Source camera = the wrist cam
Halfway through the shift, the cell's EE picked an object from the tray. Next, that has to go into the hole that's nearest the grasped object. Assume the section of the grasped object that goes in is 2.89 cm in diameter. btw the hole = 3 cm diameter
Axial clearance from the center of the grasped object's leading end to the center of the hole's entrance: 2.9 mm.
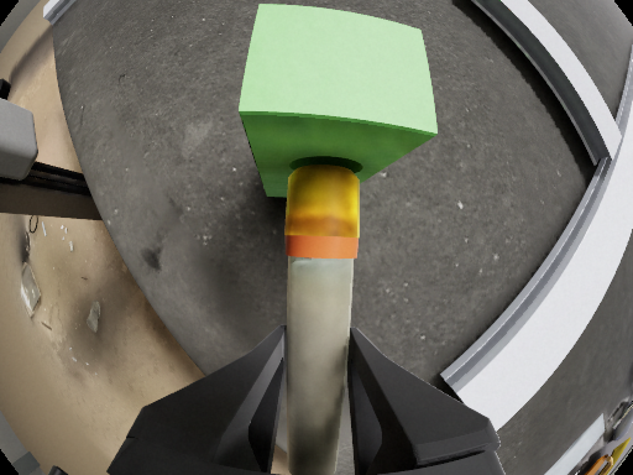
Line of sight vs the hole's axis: 75 degrees
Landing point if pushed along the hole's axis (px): [324, 166]
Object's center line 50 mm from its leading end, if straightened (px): [319, 298]
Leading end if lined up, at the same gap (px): [325, 174]
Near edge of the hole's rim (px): [326, 156]
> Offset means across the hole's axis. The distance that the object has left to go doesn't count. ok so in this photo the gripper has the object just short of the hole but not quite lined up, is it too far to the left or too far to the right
too far to the left
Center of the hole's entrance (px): [326, 167]
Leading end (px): [324, 173]
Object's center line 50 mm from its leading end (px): [319, 298]
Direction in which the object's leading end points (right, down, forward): [0.04, -1.00, 0.01]
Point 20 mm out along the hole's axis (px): [324, 215]
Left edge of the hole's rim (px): [289, 166]
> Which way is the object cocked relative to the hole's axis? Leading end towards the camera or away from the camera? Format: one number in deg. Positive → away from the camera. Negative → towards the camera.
1
